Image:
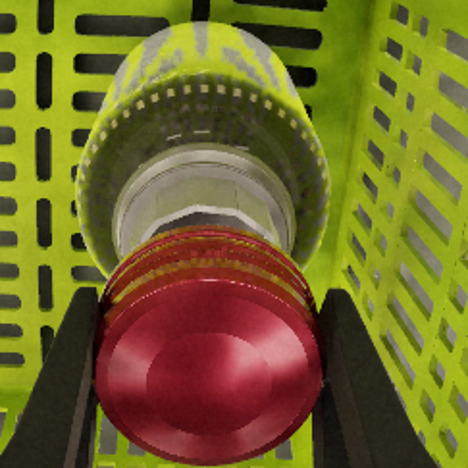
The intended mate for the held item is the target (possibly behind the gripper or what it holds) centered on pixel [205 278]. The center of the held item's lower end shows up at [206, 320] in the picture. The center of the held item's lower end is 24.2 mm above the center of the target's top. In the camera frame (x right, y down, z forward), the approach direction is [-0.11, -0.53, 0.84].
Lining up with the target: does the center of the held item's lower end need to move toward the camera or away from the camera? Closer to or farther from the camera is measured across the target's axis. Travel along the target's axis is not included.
Away

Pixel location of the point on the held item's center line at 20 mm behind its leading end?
[209, 386]

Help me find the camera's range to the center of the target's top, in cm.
16.6 cm

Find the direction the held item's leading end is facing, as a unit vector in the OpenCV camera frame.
[-0.11, -0.54, 0.84]

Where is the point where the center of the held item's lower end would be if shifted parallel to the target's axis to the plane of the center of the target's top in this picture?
[203, 259]

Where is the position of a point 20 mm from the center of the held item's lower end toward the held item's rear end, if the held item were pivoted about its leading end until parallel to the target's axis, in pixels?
[209, 385]

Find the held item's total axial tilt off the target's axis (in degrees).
0°
